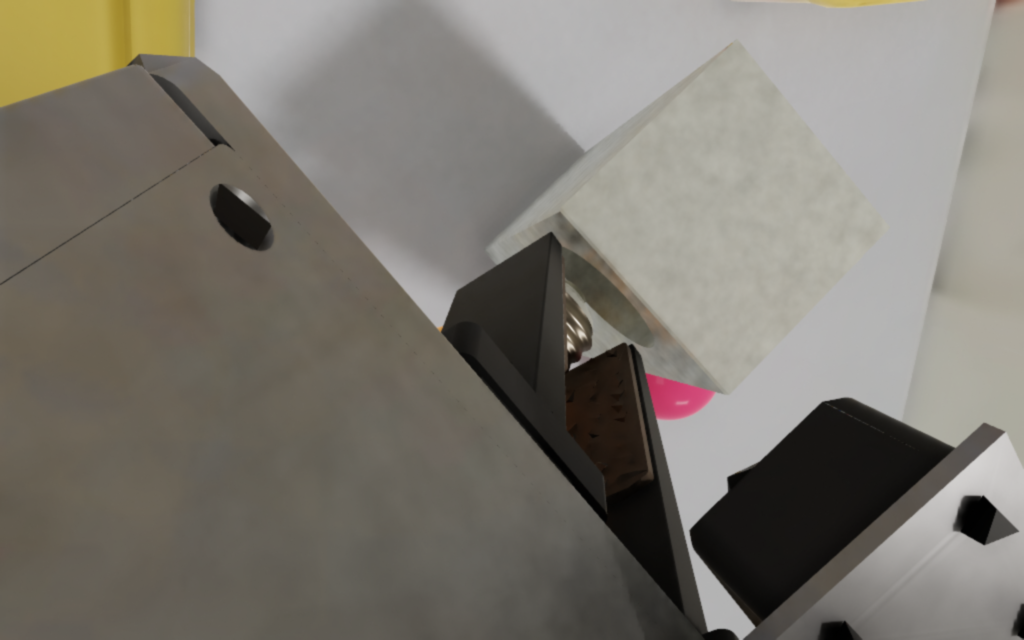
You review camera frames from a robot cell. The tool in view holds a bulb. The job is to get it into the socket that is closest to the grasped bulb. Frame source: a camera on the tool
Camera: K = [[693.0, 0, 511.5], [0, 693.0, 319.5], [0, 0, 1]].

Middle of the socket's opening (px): [601, 297]
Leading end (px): [576, 289]
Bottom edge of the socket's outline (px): [651, 347]
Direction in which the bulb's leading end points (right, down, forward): [0.70, -0.68, 0.23]
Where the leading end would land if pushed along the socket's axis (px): [585, 280]
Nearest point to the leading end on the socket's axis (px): [592, 306]

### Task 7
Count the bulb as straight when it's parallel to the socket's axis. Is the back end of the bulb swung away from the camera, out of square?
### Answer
No

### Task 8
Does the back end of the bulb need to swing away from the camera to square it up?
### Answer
Yes
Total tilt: 7 degrees
